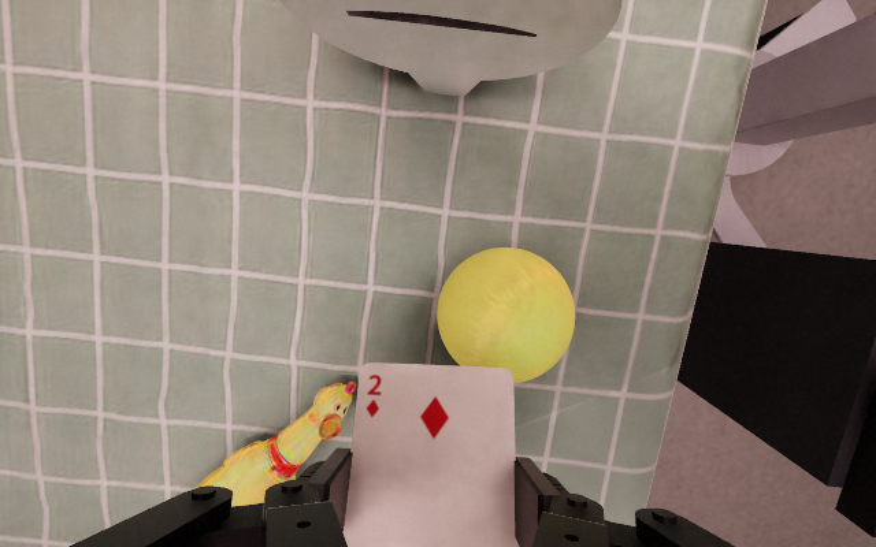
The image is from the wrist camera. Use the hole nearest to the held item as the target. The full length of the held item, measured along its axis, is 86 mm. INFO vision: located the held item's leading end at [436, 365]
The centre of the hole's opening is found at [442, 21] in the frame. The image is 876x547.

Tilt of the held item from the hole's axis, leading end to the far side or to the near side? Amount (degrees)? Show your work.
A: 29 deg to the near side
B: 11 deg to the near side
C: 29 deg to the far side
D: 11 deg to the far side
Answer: If it were straight, the held item would be seen about 113° from end-on
It's seen about 84° from end-on
Its rear end leans 113 - 84 = 29° to the near side, so its leading end points to the far side
So: C
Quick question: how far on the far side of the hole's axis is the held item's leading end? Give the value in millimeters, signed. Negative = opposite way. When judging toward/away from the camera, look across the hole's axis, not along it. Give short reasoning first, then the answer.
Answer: Leading end at [436, 365], hole at [442, 21]
Gap along the axis ≈ 114.5 mm
Pushed straight in, it lands at [476, 28]
Its miss has a component of 2.4 px to the far side
Scale that way ≈ 1.57 px/mm
Offset = 2.4 / 1.57 = 1.5 mm
So: 1.5
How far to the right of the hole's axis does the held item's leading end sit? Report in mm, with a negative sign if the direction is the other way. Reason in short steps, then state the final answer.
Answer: Leading end at [436, 365], hole at [442, 21]
Gap along the axis ≈ 114.5 mm
Pushed straight in, it lands at [476, 28]
Its miss has a component of 34.6 px right
Scale that way ≈ 3.15 px/mm
Offset = 34.6 / 3.15 = 11.0 mm
So: 11.0
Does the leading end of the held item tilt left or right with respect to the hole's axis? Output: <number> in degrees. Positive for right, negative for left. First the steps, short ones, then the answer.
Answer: Leading end at [436, 365]
50 mm back along its center line: [430, 523]
If it were straight, that would be at [422, 485]
The difference has a component of 8.2 px right
At about 2.8 px/mm, that's 8.2 / 2.8 = 2.9 mm
Its rear end leans asin(2.9 / 50) = 3° that way, so its leading end points left
So: -3
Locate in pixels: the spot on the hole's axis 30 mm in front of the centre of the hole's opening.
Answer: [431, 121]
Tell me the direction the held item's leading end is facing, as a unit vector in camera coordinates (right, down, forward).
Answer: [0.04, -0.94, 0.34]
